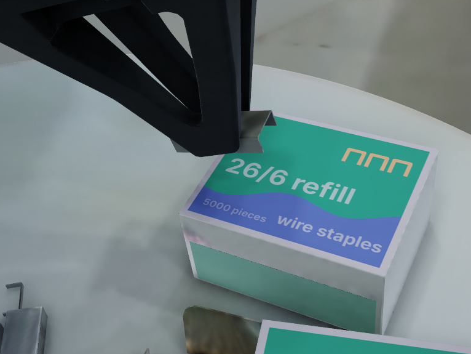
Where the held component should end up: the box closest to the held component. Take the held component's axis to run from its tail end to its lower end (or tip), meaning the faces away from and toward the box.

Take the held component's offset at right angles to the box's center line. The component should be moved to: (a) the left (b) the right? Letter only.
b
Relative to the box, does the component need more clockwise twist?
Yes.
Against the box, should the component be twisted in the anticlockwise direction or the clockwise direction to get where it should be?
clockwise
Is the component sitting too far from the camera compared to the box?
Yes
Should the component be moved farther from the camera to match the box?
No
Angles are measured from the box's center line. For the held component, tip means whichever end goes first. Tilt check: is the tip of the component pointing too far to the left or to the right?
right
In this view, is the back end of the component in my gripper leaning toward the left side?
Yes
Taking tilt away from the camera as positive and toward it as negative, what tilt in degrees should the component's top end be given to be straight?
-4°
